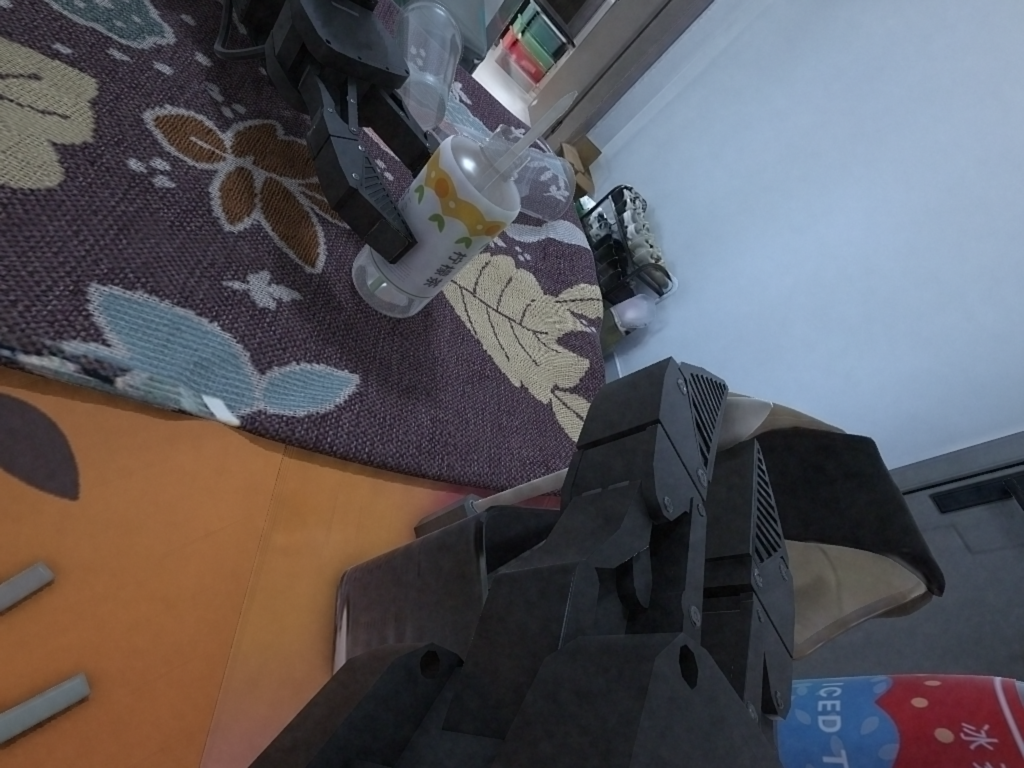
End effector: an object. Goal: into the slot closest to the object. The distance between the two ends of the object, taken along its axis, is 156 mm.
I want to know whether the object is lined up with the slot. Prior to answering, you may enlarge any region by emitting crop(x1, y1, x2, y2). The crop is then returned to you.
crop(430, 460, 530, 560)
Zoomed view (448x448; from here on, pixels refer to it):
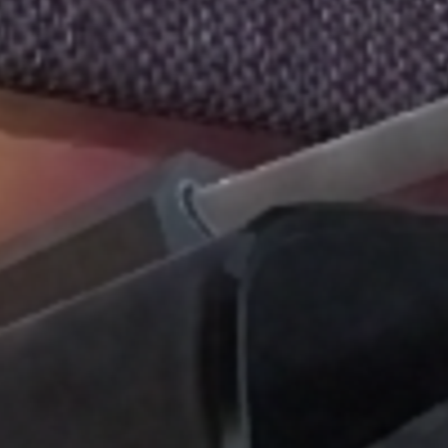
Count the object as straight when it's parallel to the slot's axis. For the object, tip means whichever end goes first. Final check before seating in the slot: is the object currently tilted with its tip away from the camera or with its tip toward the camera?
It is tilted with its tip 4.3° toward the camera.
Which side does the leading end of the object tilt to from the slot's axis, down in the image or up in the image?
up
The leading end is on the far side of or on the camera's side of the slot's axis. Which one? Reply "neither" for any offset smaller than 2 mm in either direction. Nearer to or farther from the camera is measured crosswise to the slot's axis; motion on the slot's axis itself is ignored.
camera's side
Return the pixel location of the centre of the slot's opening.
(209, 218)
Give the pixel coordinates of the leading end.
(210, 219)
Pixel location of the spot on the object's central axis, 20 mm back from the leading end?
(325, 178)
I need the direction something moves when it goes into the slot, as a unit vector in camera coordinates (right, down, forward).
[-0.66, 0.45, 0.60]
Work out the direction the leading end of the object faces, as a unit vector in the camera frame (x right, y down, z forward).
[-0.73, 0.40, 0.55]
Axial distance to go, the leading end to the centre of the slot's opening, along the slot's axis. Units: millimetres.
6.0 mm
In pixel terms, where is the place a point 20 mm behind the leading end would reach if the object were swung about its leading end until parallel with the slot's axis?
(313, 172)
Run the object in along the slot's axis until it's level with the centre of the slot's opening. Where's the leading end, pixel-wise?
(181, 232)
